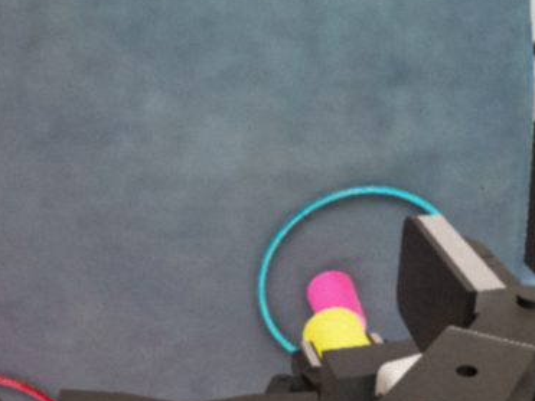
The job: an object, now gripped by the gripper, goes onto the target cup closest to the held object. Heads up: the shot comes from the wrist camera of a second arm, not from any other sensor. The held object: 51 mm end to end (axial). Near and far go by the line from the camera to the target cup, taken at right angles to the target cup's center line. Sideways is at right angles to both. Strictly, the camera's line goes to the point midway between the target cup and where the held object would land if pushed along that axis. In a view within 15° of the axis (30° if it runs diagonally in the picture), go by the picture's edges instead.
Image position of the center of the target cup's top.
(345, 329)

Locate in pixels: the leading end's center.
(332, 332)

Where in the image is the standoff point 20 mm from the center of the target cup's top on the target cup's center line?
(351, 345)

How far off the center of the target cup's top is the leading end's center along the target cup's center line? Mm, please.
2.6 mm

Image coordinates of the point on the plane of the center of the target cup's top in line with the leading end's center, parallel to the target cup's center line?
(331, 330)
